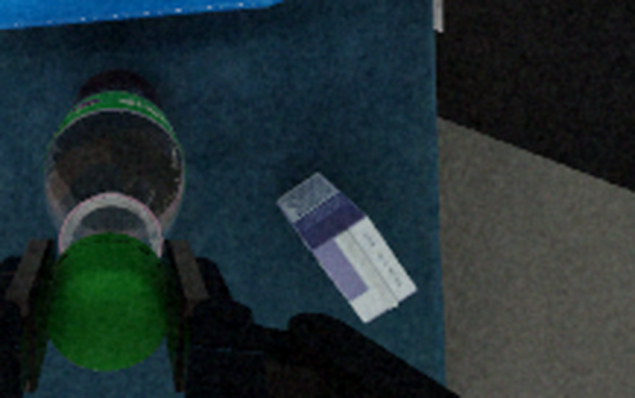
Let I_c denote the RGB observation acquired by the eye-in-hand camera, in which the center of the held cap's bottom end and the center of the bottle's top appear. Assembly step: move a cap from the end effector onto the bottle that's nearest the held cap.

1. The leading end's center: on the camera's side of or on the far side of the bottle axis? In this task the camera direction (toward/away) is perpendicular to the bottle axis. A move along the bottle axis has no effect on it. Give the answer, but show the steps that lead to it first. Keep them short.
Leading end at x=108, y=282, bottle at x=109, y=268
Gap along the axis ≈ 12.3 mm
Pushed straight on, it lands at x=109, y=261
Its miss has a component of 7.5 px towards the camera
Scale that way ≈ 3.16 px/mm
Offset = 7.5 / 3.16 = 2.4 mm
So: camera's side

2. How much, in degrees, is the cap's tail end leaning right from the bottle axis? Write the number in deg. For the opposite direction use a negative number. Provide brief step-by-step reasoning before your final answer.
Leading end at x=108, y=282
10 mm back along its center line: x=107, y=306
If it were straight, that would be at x=107, y=303
The difference has a component of 0.5 px right
At about 4.0 px/mm, that's 0.5 / 4.0 = 0.1 mm
Its tail end leans asin(0.1 / 10) = 1° that way, so its leading end points left
So: +1
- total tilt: 5°
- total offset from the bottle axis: 2.4 mm
